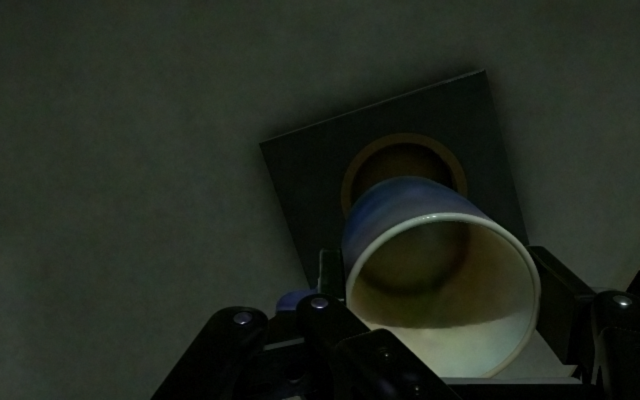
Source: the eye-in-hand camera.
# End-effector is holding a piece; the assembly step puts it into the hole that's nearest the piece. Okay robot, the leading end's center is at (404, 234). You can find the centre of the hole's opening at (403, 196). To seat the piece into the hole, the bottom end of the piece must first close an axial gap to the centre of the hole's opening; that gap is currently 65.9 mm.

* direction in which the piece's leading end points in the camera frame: [0.00, -0.28, 0.96]
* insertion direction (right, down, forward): [0.04, -0.20, 0.98]
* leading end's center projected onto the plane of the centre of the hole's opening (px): (388, 202)
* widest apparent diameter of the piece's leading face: 123 px
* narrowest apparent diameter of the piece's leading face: 113 px
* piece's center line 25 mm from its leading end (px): (415, 256)
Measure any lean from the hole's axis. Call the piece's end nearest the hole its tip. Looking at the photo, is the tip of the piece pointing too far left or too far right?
It's pointing too far left.
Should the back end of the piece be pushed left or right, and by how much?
Left, 2°
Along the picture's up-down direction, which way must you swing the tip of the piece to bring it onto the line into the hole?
Downward
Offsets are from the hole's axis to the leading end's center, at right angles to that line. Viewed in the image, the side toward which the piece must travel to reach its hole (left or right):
Right
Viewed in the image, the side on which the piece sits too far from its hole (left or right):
Left
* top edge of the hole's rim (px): (405, 142)
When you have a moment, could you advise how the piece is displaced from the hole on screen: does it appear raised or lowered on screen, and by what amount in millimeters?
Lowered, 4 mm
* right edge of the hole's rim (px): (457, 196)
